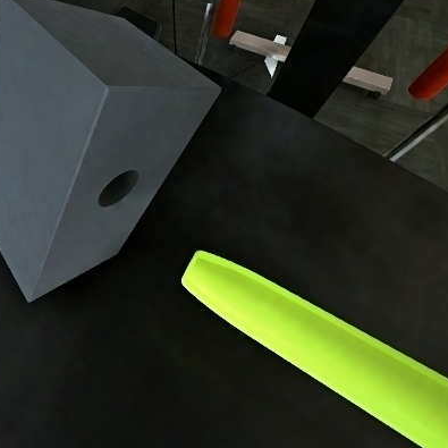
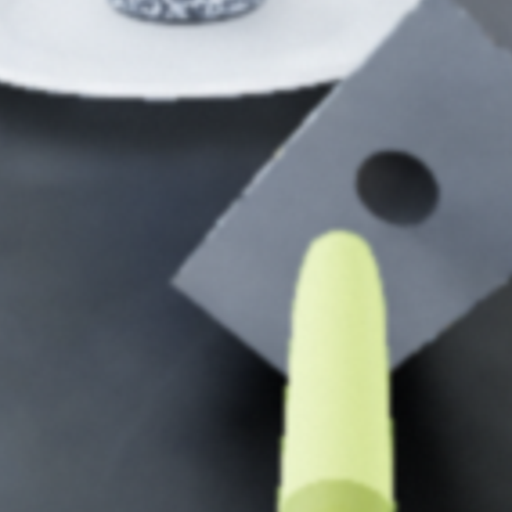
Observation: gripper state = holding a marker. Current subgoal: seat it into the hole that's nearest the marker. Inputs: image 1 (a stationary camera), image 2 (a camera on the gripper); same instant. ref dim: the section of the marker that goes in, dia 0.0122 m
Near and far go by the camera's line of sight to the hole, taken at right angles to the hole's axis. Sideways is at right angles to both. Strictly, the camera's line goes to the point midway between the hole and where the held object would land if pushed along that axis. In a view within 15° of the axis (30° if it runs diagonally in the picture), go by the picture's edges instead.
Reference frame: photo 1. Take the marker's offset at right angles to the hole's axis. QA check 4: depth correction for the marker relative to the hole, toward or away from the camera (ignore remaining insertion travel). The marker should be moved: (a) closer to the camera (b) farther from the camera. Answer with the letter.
b
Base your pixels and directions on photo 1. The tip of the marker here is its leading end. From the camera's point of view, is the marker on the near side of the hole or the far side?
The near side.
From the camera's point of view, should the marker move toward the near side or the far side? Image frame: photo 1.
Toward the far side.
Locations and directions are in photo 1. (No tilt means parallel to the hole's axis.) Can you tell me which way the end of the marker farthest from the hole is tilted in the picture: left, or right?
Right
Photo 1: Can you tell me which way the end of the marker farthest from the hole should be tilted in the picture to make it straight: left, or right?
Left
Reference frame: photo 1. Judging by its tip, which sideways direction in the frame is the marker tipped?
Left
